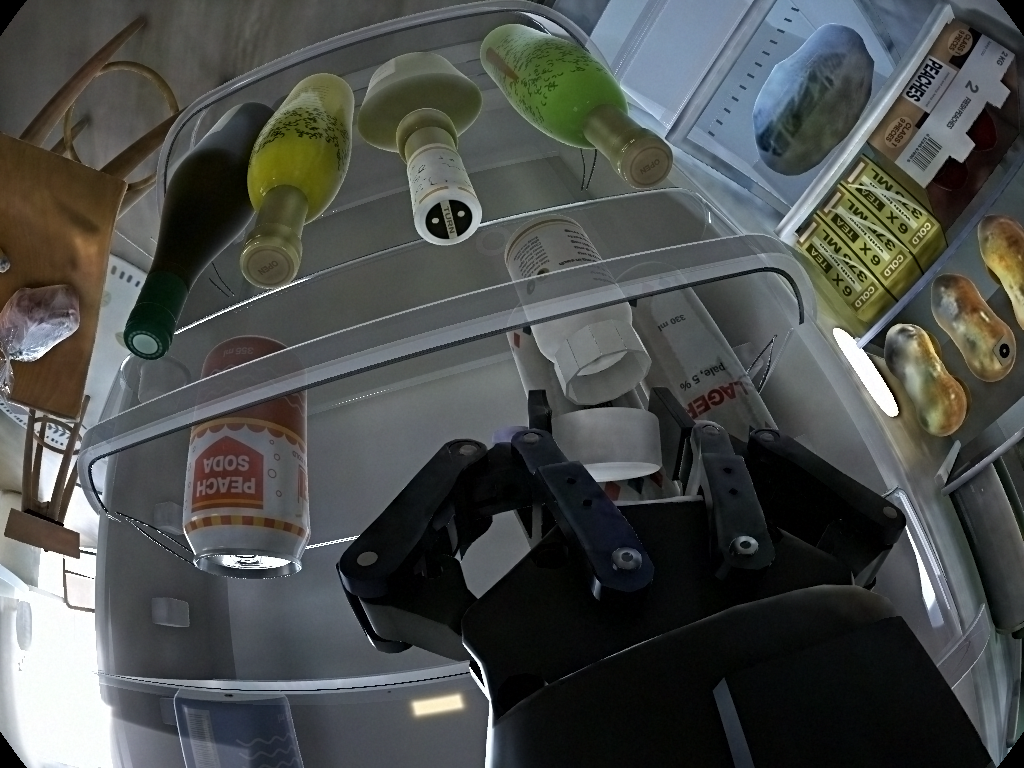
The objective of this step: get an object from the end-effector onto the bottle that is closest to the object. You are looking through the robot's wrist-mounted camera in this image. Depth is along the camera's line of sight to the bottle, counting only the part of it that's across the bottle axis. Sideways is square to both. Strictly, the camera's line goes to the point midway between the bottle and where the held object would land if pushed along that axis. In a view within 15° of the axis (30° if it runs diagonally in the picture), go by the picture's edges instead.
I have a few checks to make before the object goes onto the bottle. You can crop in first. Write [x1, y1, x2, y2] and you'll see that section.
[460, 270, 670, 480]
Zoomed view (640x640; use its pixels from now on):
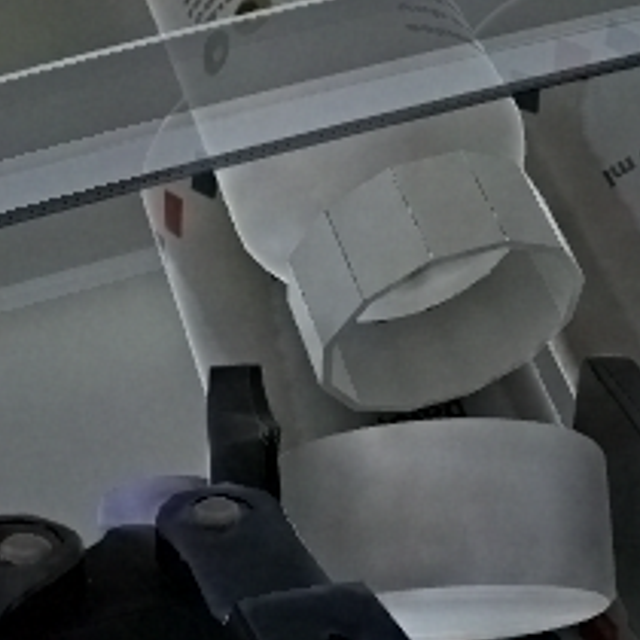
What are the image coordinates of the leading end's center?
(430, 474)
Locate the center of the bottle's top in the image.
(454, 334)
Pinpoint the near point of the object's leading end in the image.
(396, 421)
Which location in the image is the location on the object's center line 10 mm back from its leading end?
(435, 551)
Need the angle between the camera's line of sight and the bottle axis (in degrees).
62
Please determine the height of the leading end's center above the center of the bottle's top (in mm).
17.8
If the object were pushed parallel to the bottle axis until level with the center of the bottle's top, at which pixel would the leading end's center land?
(383, 358)
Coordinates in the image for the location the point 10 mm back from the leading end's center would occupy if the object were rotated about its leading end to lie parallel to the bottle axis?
(457, 543)
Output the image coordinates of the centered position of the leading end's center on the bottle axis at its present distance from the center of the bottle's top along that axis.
(504, 448)
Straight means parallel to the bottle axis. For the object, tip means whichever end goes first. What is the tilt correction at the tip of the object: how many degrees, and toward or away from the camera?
5° away from the camera
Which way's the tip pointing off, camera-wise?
Toward the camera.
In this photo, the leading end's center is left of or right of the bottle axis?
left
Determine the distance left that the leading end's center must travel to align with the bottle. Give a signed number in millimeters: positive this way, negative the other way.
-9.9
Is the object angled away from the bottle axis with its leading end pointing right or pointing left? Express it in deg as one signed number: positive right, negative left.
17
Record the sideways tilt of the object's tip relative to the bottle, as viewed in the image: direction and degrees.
Right, 17°
